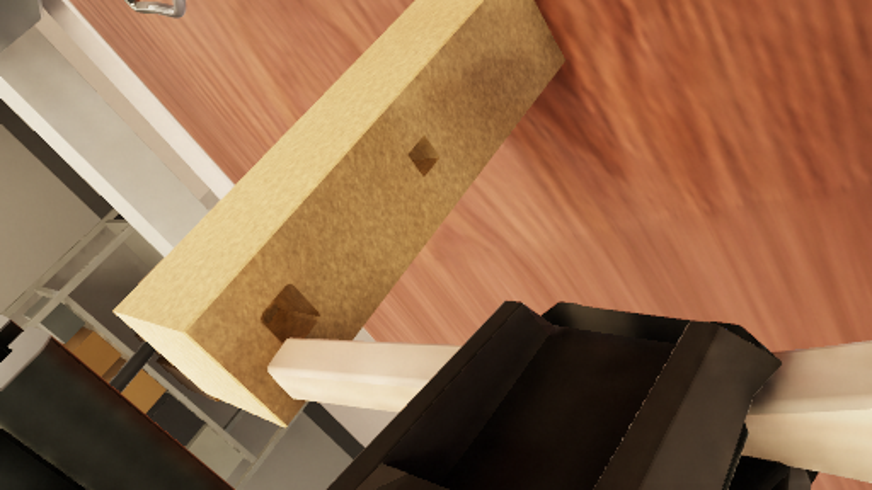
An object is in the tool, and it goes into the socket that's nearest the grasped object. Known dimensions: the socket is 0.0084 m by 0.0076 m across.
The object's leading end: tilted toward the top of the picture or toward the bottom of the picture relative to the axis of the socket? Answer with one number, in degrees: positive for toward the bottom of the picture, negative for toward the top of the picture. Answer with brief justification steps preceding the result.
Leading end at (288, 367)
50 mm back along its center line: (587, 400)
If it were straight, that would be at (545, 447)
The difference has a component of 55.9 px toward the top of the picture
At about 9.87 px/mm, that's 55.9 / 9.87 = 5.7 mm
Its back end leans asin(5.7 / 50) = 7° that way, so its leading end points toward the bottom of the picture
Final answer: 7
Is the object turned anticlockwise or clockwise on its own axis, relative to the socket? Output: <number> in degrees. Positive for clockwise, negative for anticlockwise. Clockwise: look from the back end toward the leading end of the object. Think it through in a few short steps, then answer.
Across its leading end, its midline runs from (276, 385) to (300, 350)
Matched to the socket, that would run from (277, 385) to (300, 350)
So it's rolled about 1° clockwise
Final answer: 1
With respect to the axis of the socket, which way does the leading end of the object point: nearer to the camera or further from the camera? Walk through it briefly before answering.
If it were straight, the object would be seen about 32° from end-on
It's seen about 39° from end-on
Its back end leans 39 - 32 = 7° further from the camera, so its leading end points nearer to the camera
Final answer: nearer
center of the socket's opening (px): (291, 317)
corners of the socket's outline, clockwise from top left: (289, 280), (322, 316), (292, 353), (257, 318)
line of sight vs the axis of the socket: 31°
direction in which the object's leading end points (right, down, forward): [-0.77, 0.04, 0.64]
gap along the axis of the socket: 2.1 mm
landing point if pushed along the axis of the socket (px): (281, 365)
